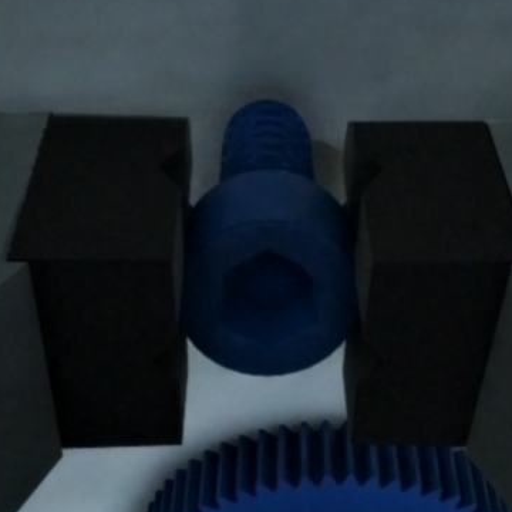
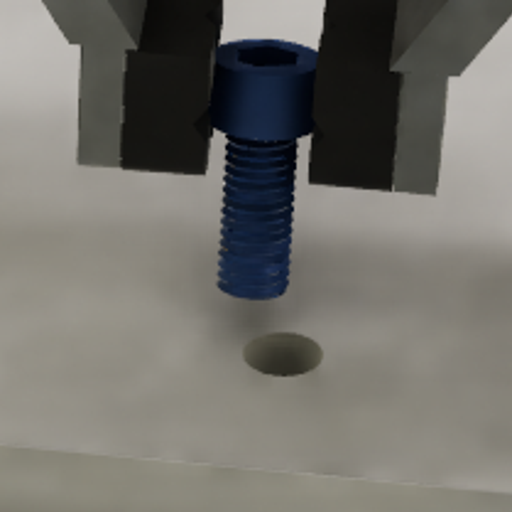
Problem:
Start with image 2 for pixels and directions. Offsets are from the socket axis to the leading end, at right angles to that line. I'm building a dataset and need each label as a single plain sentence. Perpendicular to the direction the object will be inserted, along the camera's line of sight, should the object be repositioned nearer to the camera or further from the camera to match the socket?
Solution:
It should be repositioned nearer to the camera.
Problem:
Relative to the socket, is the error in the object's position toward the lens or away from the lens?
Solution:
Away from the lens
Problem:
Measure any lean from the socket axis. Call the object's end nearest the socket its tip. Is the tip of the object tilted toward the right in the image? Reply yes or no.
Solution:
no
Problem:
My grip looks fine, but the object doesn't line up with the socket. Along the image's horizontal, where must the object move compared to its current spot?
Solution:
To the right of it.
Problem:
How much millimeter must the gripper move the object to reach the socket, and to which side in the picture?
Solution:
4 mm to the right
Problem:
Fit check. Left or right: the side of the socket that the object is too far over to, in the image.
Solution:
Left
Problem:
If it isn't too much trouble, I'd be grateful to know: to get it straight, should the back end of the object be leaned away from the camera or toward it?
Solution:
Toward
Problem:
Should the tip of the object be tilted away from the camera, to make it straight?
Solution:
Yes
